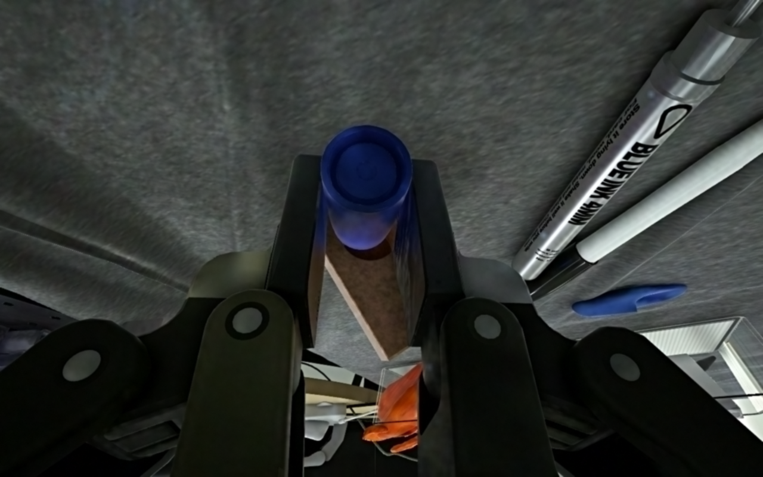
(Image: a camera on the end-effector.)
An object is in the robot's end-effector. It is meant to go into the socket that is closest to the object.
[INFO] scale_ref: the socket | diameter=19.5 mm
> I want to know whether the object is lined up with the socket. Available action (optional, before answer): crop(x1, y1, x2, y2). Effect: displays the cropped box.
crop(240, 60, 470, 290)
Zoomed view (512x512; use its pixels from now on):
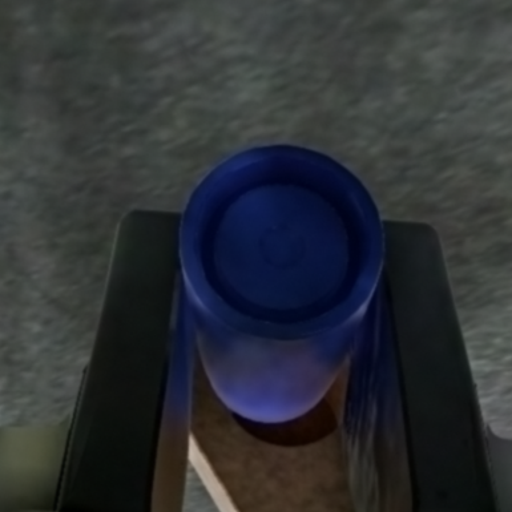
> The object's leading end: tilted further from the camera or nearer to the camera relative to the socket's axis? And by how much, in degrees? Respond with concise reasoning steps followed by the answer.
If it were straight, the object would be seen about 21° from end-on
It's seen about 12° from end-on
Its back end leans 21 - 12 = 9° nearer to the camera, so its leading end points further from the camera
So: 9 degrees further
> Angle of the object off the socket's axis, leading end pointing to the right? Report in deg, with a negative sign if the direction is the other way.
-1
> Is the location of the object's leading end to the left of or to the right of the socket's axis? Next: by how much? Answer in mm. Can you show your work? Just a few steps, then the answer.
Leading end at [270, 360], socket at [289, 381]
Gap along the axis ≈ 8.3 mm
Pushed straight in, it lands at [269, 380]
Its miss has a component of 19.8 px to the left
Scale that way ≈ 6.96 px/mm
Offset = 19.8 / 6.96 = 2.8 mm
So: 2.8 mm left
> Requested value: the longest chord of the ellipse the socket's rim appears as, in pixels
135
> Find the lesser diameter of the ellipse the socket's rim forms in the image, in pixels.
126
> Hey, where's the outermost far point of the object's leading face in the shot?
[276, 298]
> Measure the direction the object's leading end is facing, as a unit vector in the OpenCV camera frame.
[-0.07, 0.16, 0.98]
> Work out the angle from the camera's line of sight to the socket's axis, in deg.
19
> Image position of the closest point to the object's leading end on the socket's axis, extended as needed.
[291, 360]
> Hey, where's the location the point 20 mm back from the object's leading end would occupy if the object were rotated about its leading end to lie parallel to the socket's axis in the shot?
[273, 297]
